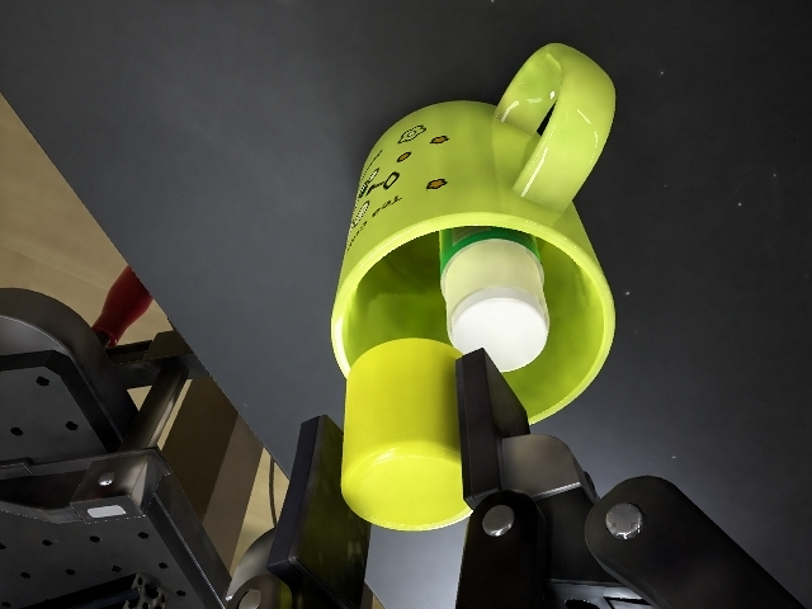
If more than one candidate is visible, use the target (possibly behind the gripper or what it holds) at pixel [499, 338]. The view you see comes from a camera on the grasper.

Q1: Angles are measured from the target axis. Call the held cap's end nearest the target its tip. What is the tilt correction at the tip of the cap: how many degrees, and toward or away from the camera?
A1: 5° away from the camera
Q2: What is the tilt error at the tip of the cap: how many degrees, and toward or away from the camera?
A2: 5° toward the camera
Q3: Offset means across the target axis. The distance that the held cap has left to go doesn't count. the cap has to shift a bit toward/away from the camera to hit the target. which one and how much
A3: away, 3.3 mm
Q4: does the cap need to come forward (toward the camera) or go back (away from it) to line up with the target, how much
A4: back, 3.3 mm
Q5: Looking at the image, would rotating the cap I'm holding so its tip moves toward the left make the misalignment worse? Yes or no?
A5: Yes
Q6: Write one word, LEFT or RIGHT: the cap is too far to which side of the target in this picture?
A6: LEFT
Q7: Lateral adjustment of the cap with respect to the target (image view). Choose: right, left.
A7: Right
